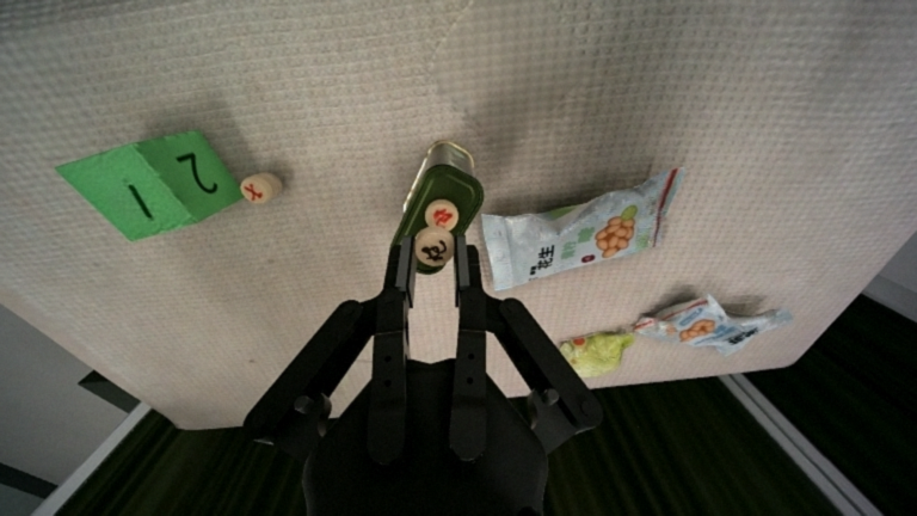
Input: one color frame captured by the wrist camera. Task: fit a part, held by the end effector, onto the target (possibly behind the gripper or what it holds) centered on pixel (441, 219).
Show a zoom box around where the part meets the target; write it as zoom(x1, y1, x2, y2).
zoom(380, 200, 500, 320)
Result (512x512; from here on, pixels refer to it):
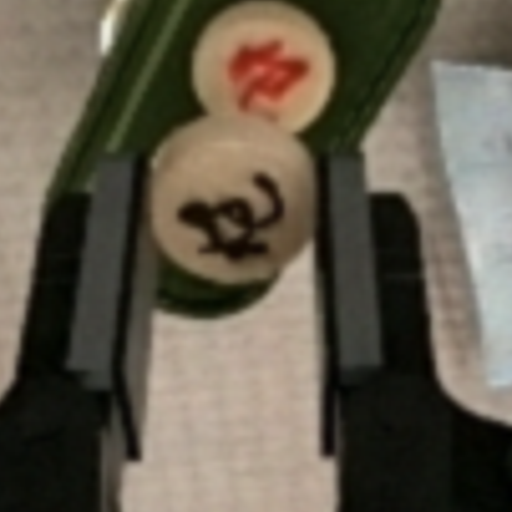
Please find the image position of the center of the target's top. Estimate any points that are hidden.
(263, 82)
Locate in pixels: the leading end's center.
(235, 180)
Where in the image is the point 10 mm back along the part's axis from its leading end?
(233, 216)
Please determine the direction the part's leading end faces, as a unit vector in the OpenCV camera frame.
[-0.04, -0.55, 0.83]
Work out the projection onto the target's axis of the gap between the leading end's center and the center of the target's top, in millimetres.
38 mm
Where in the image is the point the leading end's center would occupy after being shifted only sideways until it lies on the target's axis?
(259, 193)
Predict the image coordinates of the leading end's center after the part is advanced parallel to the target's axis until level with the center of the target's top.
(242, 71)
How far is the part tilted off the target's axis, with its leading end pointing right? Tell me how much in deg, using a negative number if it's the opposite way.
0
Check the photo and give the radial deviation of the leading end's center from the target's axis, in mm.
4 mm
